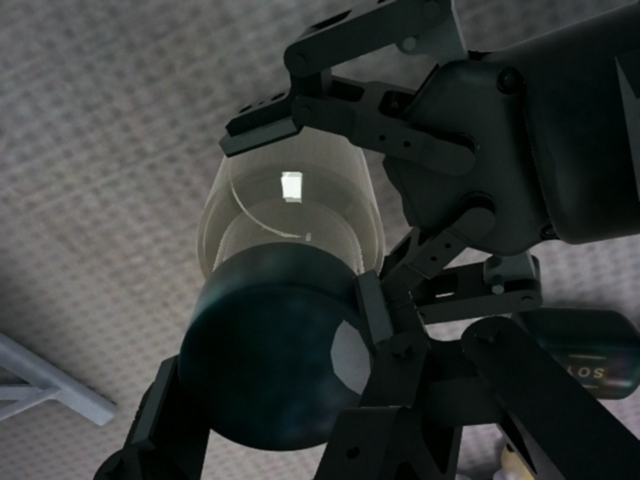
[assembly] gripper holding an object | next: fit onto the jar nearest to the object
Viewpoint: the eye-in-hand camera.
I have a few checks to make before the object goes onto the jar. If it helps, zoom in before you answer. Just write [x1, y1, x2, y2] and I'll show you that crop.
[140, 150, 410, 420]
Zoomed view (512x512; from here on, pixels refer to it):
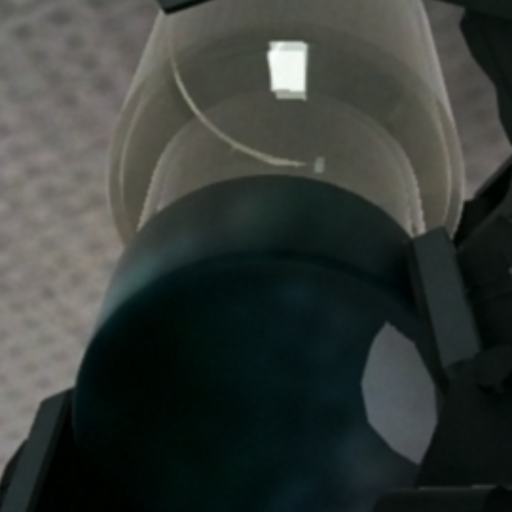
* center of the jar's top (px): (280, 291)
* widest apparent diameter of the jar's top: 305 px
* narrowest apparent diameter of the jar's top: 244 px
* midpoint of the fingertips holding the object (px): (266, 362)
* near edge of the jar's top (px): (289, 157)
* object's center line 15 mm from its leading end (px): (271, 376)
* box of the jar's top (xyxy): [127, 159, 431, 404]
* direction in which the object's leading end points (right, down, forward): [-0.04, -0.40, 0.92]
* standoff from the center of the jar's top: 6.0 mm
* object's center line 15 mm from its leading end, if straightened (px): (269, 385)
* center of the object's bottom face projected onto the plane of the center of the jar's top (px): (274, 305)
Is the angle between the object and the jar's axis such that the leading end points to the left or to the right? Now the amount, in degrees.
left, 1°
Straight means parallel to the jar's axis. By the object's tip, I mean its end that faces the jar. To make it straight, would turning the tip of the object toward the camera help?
Yes
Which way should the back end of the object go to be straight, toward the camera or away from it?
Away from the camera, by 7°.
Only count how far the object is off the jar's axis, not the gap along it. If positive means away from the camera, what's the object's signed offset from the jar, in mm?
+3.4 mm
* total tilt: 7°
